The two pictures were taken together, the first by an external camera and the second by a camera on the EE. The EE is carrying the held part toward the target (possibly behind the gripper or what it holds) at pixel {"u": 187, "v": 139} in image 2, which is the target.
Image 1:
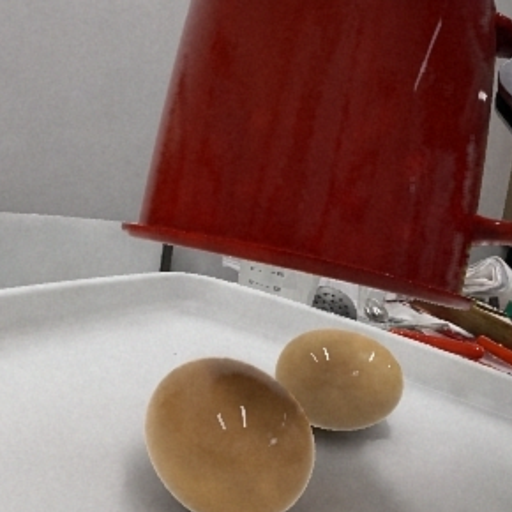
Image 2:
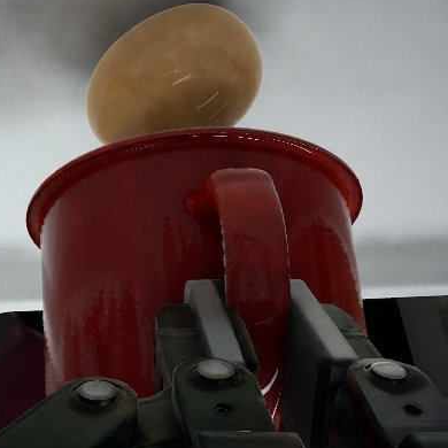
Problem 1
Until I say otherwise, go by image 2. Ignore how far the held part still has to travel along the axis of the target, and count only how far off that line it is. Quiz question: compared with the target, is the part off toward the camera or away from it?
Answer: Toward it
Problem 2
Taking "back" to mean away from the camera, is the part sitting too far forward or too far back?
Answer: too far forward
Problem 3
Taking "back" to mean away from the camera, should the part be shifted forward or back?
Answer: back
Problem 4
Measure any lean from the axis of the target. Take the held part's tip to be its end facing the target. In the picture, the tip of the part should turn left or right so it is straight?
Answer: left
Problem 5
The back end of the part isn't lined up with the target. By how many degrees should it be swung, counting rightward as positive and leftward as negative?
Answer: +3°
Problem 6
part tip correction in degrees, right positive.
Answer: -3
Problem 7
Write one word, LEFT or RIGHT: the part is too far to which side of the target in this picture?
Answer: LEFT
